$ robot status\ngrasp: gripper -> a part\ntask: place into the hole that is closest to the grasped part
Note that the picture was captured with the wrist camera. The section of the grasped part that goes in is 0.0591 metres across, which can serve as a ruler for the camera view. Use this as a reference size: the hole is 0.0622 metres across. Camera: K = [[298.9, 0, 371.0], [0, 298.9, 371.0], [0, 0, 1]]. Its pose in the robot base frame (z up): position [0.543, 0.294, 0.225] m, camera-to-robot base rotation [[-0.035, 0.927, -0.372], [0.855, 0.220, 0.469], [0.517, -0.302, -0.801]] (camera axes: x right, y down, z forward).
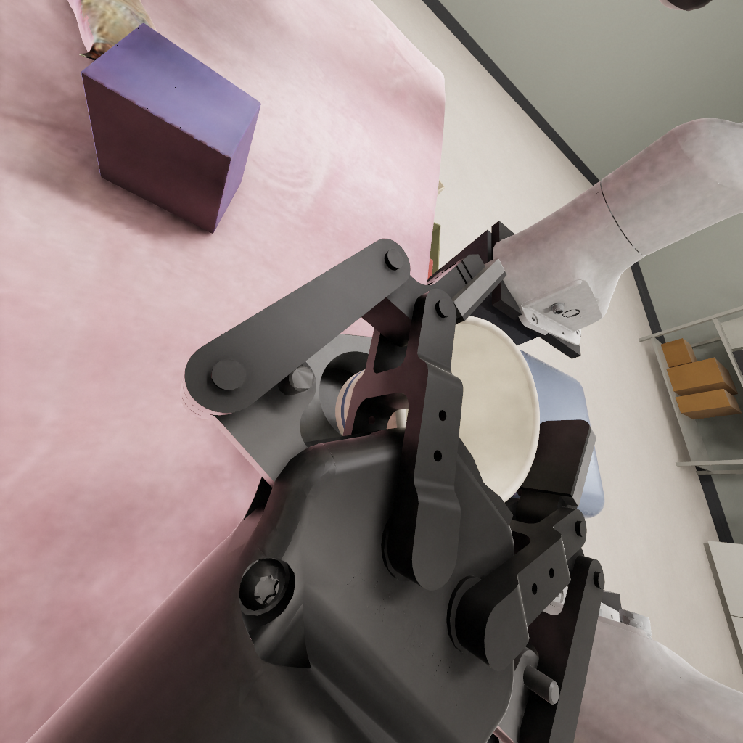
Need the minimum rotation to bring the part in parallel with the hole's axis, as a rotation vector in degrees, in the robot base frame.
[-2, -11, 0]
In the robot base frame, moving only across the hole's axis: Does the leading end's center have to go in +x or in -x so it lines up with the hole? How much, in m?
-x, 0.012 m
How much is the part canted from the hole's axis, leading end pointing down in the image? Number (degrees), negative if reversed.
-9
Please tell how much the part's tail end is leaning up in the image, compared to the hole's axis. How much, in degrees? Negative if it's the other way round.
-9
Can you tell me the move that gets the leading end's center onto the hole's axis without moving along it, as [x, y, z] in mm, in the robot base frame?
[-12.2, -2.3, 0.0]
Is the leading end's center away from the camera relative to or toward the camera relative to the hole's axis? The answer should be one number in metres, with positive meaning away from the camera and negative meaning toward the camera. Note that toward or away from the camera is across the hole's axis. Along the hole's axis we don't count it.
-0.004
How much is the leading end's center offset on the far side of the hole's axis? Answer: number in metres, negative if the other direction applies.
-0.004
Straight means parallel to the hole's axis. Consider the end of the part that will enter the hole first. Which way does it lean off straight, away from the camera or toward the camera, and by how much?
Away from the camera, 7°
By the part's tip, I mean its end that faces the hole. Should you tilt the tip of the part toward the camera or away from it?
toward
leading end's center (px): (374, 410)
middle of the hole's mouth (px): (363, 395)
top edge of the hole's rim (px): (345, 352)
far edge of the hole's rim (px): (396, 381)
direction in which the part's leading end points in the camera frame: [-0.47, 0.12, 0.87]
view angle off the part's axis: 29°
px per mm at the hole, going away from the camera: 1.3
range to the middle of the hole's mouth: 19.9 cm
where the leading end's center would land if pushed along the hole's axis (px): (365, 414)
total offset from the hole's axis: 0.012 m
